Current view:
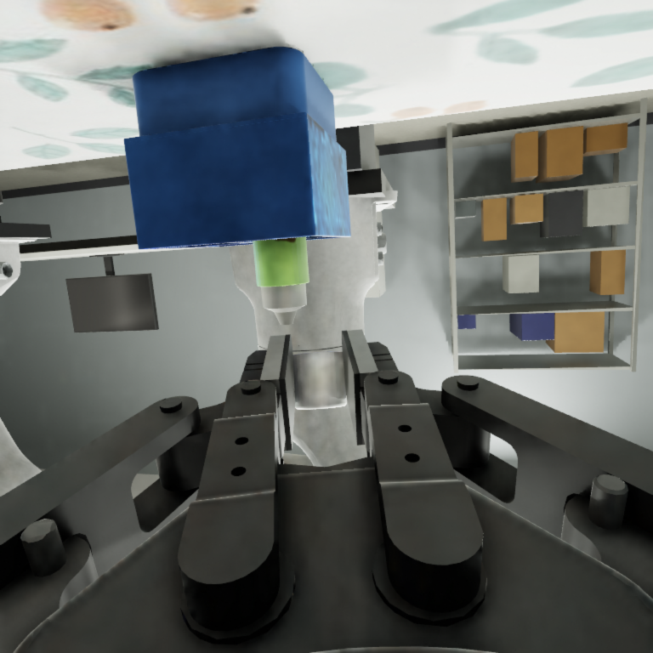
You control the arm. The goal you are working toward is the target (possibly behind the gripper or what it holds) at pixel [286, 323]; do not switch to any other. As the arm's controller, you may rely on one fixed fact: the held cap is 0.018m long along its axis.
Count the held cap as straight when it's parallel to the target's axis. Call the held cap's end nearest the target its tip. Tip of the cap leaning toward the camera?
No

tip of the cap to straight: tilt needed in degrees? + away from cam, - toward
-16°

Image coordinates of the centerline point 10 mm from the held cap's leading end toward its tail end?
(319, 382)

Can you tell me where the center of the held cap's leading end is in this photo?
(317, 353)

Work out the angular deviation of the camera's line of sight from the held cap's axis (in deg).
86

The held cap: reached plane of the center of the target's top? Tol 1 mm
No

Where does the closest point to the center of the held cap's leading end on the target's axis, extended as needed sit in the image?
(289, 354)

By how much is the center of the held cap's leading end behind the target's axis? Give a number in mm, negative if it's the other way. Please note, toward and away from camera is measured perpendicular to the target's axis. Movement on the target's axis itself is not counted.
-2

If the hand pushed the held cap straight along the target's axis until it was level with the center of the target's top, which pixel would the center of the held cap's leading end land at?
(315, 322)

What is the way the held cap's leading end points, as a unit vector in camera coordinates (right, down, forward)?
[-0.07, -0.99, 0.12]

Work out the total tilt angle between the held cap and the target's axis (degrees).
16
